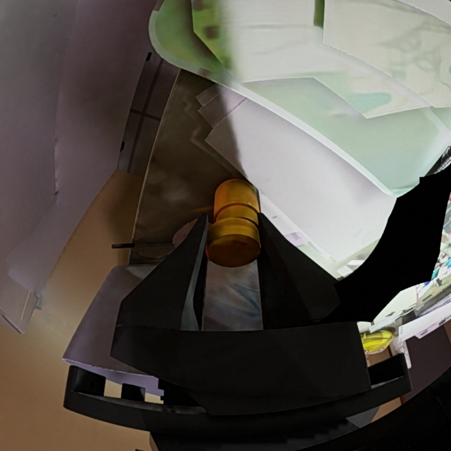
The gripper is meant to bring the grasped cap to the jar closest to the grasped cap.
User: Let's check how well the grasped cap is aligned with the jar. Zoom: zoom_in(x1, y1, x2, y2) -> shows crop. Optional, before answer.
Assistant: zoom_in(150, 180, 260, 290)
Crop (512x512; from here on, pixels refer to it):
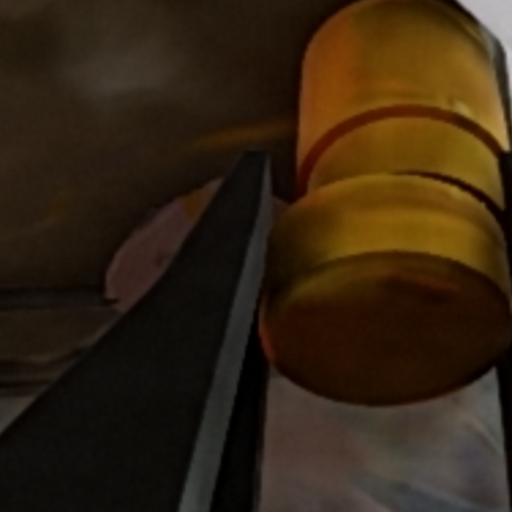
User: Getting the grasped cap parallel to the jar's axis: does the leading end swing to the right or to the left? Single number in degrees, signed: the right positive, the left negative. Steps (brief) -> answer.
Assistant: Leading end at [384, 262]
10 mm back along its center line: [387, 330]
If it were straight, that would be at [386, 327]
The difference has a component of 0.9 px to the right
At about 9.05 px/mm, that's 0.9 / 9.05 = 0.1 mm
Its back end leans asin(0.1 / 10) = 1° that way, so its leading end points to the left
=> +1
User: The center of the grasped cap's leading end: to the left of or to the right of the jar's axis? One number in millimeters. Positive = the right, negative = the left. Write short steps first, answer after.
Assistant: Leading end at [384, 262], jar at [409, 251]
Gap along the axis ≈ 1.2 mm
Pushed straight on, it lands at [384, 255]
Its miss has a component of 25.2 px to the left
Scale that way ≈ 8.5 px/mm
Offset = 25.2 / 8.5 = 3.0 mm
=> -3.0
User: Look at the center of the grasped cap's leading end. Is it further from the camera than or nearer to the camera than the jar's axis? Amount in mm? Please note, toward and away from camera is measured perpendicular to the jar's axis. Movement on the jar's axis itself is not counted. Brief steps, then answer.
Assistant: Leading end at [384, 262], jar at [409, 251]
Gap along the axis ≈ 1.2 mm
Pushed straight on, it lands at [384, 255]
Its miss has a component of 3.0 px further from the camera
Scale that way ≈ 6.05 px/mm
Offset = 3.0 / 6.05 = 0.5 mm
=> further, 0.5 mm
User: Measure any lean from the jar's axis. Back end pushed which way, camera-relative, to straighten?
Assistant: Toward the camera.
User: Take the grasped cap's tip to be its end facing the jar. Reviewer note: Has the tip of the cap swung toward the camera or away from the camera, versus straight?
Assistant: The tip has swung 3° toward the camera.
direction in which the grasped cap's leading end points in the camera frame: [-0.02, -0.71, 0.70]
